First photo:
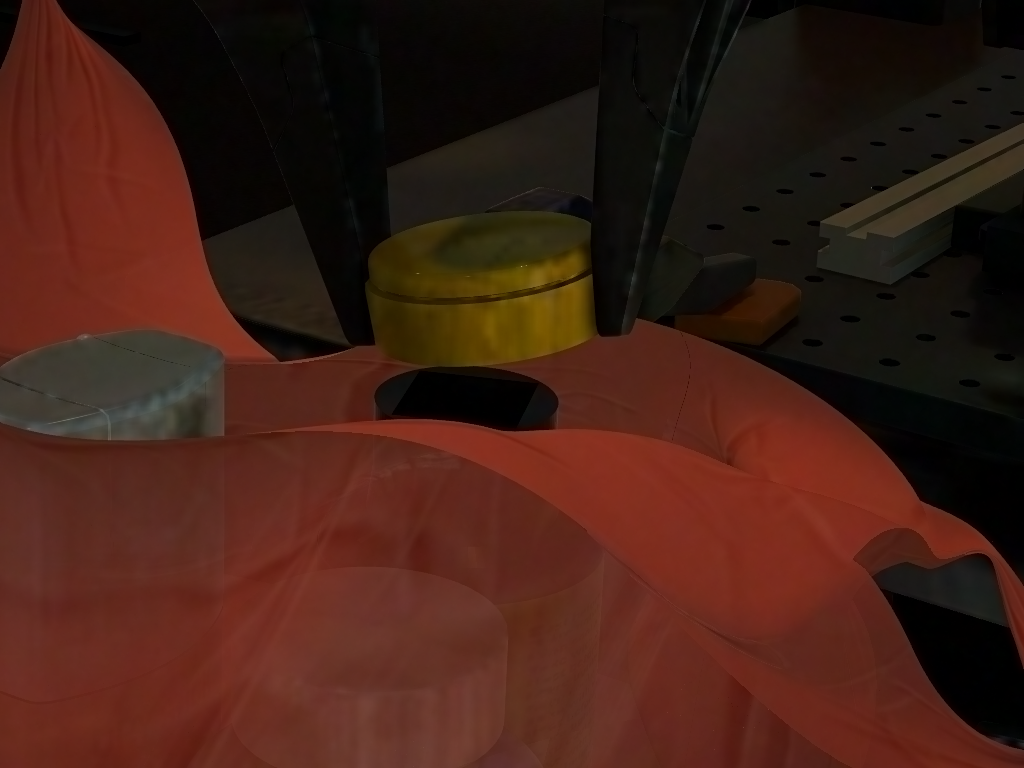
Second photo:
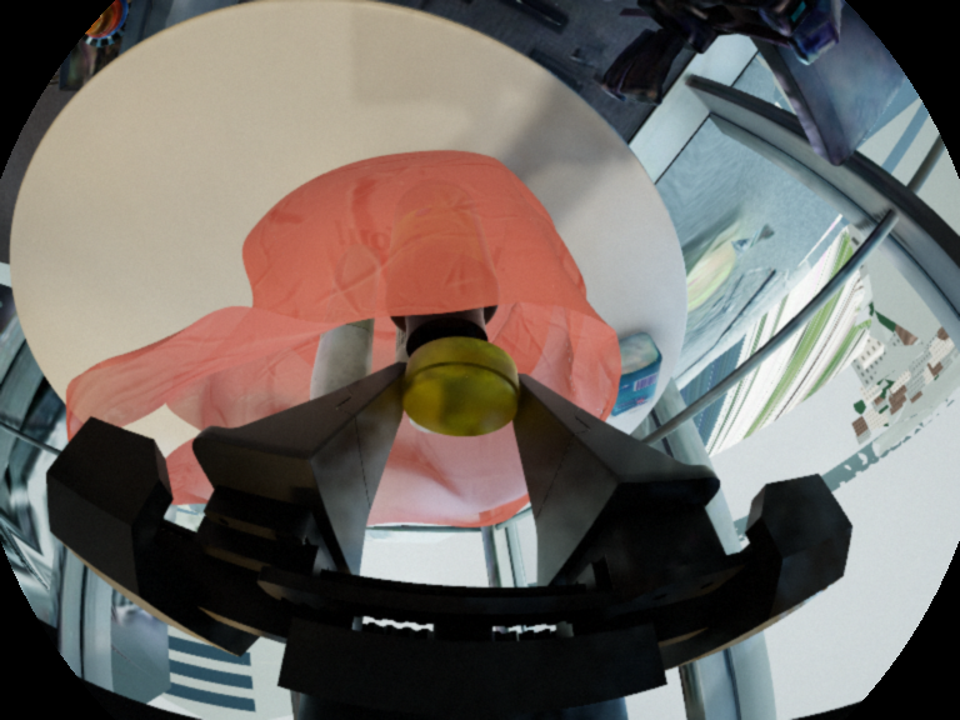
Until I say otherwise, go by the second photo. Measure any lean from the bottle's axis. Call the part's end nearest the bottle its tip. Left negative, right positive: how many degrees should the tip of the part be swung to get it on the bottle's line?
-9°
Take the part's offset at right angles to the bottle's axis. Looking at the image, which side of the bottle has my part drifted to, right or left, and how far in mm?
Right, 4.0 mm
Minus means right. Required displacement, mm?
4.0 mm
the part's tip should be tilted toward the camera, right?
yes
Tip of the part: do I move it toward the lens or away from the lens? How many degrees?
Toward the lens, 2°
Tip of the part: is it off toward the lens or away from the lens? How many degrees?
Away from the lens, 2°
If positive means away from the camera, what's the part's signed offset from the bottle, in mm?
+0.7 mm
